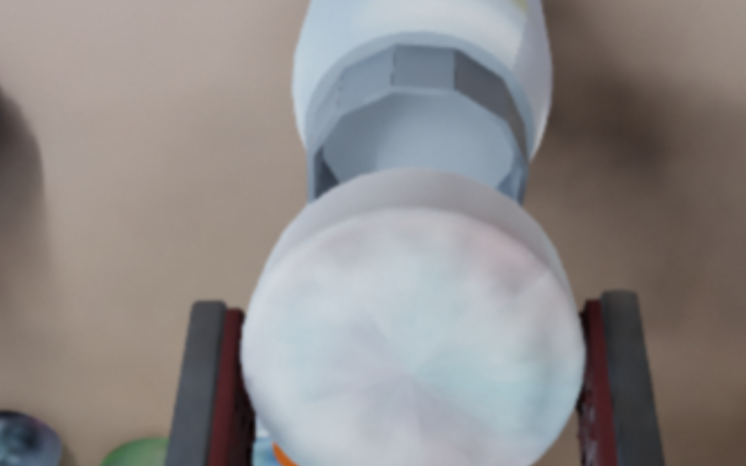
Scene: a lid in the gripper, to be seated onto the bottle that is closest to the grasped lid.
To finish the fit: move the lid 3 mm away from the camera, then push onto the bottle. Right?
Not yet. Swing the lid's back end 17° away from the camera, pivoting on its leading end. Then make that move, and guide it straight on.
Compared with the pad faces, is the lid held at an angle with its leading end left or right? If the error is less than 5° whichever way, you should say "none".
none
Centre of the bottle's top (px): (415, 187)
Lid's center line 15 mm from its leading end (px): (411, 358)
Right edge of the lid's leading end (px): (566, 322)
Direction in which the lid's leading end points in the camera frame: [0.05, -0.49, 0.87]
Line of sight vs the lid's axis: 27°
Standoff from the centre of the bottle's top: 40 mm
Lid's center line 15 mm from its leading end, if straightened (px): (410, 380)
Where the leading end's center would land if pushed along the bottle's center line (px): (421, 174)
